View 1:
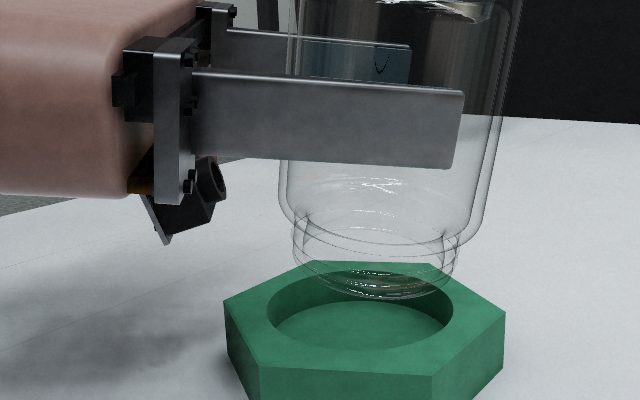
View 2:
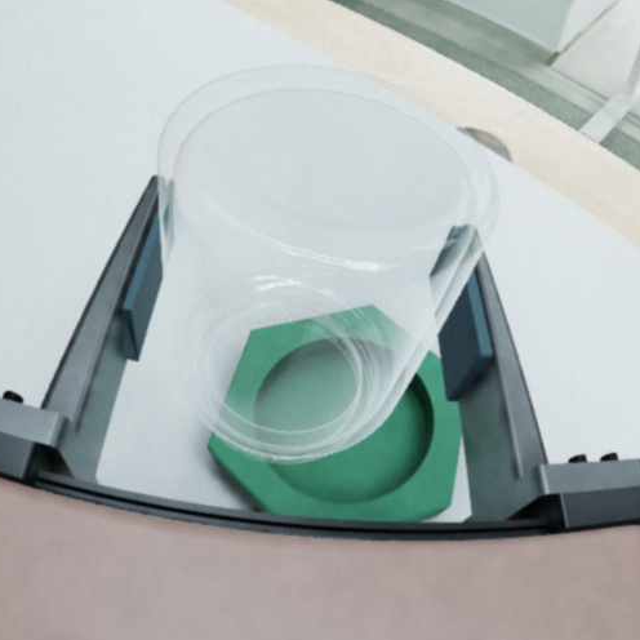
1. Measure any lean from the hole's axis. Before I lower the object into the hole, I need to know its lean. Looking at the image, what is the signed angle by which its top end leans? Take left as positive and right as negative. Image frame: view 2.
-6°
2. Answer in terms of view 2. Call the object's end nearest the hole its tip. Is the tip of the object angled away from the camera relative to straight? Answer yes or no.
no
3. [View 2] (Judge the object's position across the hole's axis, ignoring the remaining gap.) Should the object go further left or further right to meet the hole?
right
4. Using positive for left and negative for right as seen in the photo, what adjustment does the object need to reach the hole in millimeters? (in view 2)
-23.3 mm
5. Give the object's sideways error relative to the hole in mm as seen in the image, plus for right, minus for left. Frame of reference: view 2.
-23.3 mm
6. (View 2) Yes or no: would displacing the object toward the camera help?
Yes
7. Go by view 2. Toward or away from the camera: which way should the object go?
Toward the camera
